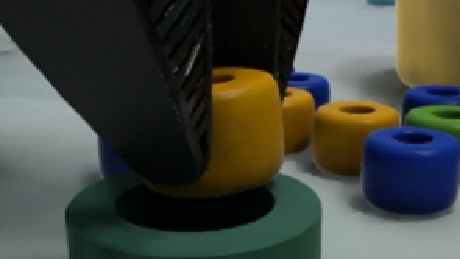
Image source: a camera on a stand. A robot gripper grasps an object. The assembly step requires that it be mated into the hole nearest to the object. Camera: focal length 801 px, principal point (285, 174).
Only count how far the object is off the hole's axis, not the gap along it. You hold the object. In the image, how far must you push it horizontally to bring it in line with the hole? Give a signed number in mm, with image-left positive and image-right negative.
+3 mm
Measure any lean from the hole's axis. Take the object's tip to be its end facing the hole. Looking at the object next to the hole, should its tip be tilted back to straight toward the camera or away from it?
Its tip should be tilted back away from the camera.
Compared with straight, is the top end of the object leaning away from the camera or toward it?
Away
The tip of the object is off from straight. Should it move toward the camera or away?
away
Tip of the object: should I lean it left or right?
Left.
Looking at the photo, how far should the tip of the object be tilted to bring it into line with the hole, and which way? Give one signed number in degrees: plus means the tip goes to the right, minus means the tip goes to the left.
-4.5°
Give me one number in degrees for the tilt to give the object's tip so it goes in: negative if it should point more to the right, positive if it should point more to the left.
+4.5°
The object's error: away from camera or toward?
Away from the camera.
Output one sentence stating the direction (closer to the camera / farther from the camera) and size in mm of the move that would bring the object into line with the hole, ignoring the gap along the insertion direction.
Move it 9 mm closer to the camera.
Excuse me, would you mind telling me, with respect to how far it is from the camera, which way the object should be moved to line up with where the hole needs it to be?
Nearer the camera
